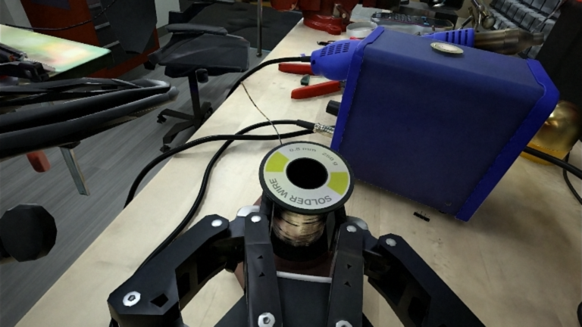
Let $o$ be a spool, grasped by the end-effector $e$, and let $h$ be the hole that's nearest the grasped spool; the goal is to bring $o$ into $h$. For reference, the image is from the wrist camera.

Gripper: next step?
Swing the spool's tail end 6° away from the camera, pivoting on its leading end. Move the spool 3 mm toward the camera. Then guide it straight in.
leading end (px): (297, 224)
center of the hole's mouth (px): (295, 233)
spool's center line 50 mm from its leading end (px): (306, 177)
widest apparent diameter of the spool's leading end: 78 px
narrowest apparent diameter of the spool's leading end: 68 px
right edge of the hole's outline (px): (335, 241)
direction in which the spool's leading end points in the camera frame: [-0.09, 0.69, 0.72]
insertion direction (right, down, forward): [-0.10, 0.76, 0.64]
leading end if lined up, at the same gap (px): (296, 228)
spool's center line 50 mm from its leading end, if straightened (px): (307, 171)
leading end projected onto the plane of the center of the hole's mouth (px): (296, 229)
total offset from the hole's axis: 3 mm
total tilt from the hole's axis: 6°
